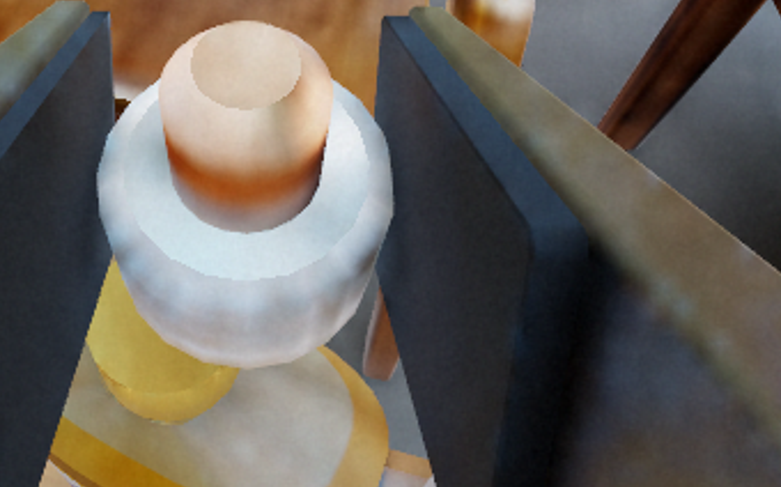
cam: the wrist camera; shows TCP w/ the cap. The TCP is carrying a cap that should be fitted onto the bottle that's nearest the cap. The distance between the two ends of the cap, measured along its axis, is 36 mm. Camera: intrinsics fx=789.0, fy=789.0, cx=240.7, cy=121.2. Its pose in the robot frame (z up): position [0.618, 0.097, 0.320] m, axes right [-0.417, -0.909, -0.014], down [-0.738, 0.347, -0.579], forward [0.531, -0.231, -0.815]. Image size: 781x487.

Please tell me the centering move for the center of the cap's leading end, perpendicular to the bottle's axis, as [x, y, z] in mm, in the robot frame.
[8.6, 10.7, 0.0]
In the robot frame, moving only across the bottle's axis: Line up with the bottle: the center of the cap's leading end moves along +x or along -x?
+x
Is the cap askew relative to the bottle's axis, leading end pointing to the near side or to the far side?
far side
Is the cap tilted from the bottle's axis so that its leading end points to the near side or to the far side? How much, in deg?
3° to the far side
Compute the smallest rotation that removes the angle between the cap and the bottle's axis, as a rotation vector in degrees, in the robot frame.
[1, 3, 0]
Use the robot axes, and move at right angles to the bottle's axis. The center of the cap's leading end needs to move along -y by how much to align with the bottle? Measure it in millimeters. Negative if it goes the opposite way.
-10.7
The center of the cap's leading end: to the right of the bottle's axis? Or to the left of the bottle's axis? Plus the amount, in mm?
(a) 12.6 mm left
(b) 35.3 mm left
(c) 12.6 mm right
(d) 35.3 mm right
c
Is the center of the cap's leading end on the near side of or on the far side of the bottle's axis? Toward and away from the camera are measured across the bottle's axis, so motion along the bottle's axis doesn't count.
near side
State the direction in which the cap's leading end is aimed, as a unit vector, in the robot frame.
[0.05, -0.01, -1.00]
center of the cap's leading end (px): (246, 240)
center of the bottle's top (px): (163, 313)
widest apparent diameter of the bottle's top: 160 px
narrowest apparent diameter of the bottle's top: 147 px
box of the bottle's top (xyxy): [84, 242, 242, 393]
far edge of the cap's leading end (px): (227, 133)
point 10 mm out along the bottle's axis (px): (157, 287)
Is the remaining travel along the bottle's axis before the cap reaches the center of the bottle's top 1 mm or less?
no
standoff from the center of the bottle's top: 31.7 mm
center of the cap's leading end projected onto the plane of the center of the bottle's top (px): (248, 333)
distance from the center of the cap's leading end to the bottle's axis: 13.7 mm
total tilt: 3°
